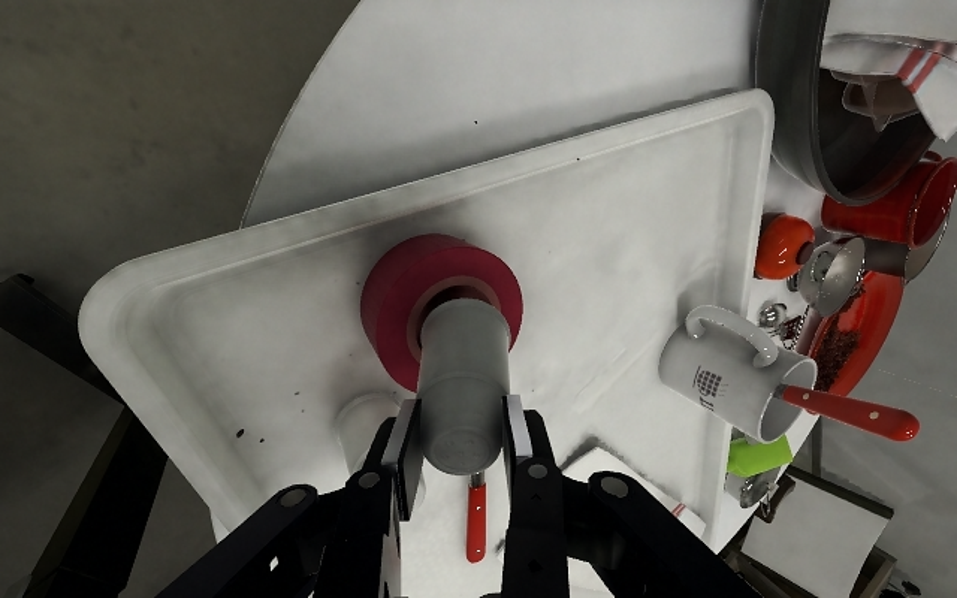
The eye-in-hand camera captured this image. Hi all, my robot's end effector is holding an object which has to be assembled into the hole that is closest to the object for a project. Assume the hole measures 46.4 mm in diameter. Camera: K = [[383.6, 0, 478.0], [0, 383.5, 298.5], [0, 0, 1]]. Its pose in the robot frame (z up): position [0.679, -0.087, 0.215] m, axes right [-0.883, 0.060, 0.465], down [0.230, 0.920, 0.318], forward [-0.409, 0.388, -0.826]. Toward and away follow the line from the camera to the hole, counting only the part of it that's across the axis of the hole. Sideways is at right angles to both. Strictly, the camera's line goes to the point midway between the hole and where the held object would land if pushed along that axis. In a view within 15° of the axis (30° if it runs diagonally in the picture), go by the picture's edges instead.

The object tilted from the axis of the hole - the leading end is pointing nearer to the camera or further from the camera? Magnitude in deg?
Further, 14°
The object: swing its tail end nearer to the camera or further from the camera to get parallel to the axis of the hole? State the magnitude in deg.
Further, 14°
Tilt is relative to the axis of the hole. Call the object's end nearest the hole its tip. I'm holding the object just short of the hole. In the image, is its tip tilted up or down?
Up
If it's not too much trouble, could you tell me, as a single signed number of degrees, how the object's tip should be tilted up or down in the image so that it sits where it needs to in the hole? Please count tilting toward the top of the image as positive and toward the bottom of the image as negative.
-24°
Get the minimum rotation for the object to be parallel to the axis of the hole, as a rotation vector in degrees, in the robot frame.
[4, -28, 0]
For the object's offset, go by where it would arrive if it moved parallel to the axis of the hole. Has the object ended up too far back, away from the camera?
No
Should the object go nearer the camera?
No
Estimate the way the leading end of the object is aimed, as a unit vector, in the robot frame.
[-0.46, -0.07, -0.88]
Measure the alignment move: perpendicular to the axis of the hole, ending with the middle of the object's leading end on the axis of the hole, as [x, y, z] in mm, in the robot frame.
[-1.9, 0.7, 0.0]
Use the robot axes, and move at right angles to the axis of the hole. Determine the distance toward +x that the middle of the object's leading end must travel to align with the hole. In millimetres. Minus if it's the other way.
-1.9
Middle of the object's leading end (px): (465, 337)
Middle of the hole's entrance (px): (456, 325)
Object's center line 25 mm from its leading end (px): (464, 367)
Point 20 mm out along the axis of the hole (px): (473, 340)
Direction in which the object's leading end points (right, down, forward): [-0.01, -0.45, 0.89]
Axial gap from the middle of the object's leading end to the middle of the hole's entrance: 15.7 mm
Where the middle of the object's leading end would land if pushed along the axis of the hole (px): (453, 325)
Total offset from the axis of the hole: 2.1 mm
